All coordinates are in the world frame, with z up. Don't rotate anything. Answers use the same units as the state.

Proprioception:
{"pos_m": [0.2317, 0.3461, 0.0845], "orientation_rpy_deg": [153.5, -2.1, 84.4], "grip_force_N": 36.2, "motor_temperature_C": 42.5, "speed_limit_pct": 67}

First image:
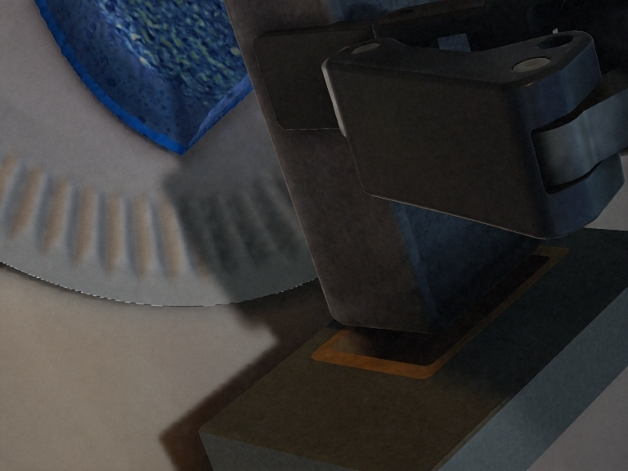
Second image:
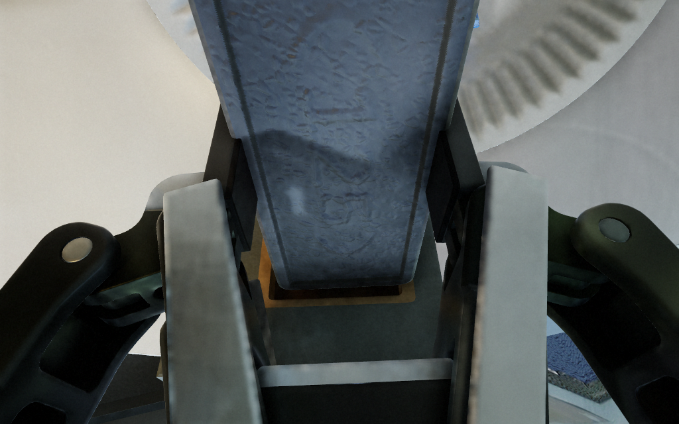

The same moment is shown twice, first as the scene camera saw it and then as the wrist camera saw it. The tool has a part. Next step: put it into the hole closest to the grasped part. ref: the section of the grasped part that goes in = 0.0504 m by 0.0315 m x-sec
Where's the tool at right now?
[0.2317, 0.3461, 0.0845]

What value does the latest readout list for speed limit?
67%
